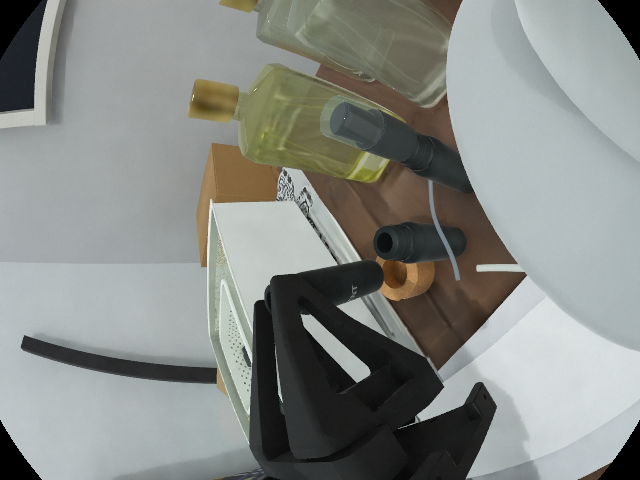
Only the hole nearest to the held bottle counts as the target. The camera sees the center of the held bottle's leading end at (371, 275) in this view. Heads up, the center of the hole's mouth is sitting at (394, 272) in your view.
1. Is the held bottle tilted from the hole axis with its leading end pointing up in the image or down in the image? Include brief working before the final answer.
Leading end at (371, 275)
50 mm back along its center line: (318, 289)
If it were straight, that would be at (311, 282)
The difference has a component of 8.2 px down in the image
At about 1.74 px/mm, that's 8.2 / 1.74 = 4.7 mm
Its back end leans asin(4.7 / 50) = 5° that way, so its leading end points up in the image
Final answer: Up
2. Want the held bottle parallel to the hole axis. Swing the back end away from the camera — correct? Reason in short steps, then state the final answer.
If it were straight, the held bottle would be seen about 44° from end-on
It's seen about 37° from end-on
Its back end leans 44 - 37 = 7° towards the camera, so its leading end points away from the camera
Final answer: Yes
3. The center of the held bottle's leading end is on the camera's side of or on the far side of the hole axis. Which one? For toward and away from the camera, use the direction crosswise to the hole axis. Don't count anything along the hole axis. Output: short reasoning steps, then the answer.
Leading end at (371, 275), hole at (394, 272)
Gap along the axis ≈ 23.4 mm
Pushed straight in, it lands at (392, 272)
Its miss has a component of 1.9 px away from the camera
Scale that way ≈ 1.0 px/mm
Offset = 1.9 / 1.0 = 1.9 mm
Final answer: Far side
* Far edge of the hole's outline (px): (382, 274)
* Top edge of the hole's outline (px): (392, 256)
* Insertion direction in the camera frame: [0.82, 0.01, 0.57]
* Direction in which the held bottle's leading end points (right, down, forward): [0.74, -0.06, 0.67]
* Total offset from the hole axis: 1.9 mm
